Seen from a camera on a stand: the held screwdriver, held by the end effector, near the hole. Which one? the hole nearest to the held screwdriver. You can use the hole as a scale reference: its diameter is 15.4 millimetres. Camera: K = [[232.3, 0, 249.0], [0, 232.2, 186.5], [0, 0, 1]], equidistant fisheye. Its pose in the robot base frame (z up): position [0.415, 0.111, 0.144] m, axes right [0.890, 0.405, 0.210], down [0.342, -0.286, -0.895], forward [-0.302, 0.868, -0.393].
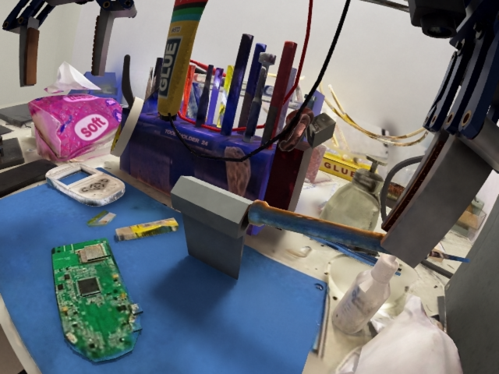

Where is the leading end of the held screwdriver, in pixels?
[252, 211]
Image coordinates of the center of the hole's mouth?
[246, 220]
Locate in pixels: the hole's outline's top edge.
[251, 208]
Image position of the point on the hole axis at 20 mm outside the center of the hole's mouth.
[276, 233]
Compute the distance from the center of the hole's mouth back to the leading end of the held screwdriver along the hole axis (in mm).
2.3
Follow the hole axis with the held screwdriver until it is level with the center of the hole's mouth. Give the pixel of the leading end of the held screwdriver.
[249, 210]
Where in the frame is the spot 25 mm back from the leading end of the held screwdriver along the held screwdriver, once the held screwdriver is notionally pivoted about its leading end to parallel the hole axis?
[292, 227]
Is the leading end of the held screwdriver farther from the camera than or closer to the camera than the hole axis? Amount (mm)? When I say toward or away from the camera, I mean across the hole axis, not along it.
Hard to tell from this view: probably between 9.0 mm closer and 1.0 mm farther. A closer look or another angle would help.
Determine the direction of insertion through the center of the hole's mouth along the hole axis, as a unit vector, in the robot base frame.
[-1.00, 0.00, 0.00]
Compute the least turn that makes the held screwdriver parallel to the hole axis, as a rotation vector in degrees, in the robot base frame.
[0, 12, 7]
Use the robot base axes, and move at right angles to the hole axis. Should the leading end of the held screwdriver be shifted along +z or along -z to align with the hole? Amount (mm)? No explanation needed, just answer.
7.2 mm -z
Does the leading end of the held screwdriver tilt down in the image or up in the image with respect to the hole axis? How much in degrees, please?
7 degrees down
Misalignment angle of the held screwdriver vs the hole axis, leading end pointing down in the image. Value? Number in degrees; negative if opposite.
7
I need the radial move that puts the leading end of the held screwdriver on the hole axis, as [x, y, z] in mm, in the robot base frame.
[0.0, -0.2, -7.2]
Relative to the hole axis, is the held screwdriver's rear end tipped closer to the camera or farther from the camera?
closer
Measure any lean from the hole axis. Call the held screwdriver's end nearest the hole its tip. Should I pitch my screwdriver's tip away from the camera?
No.
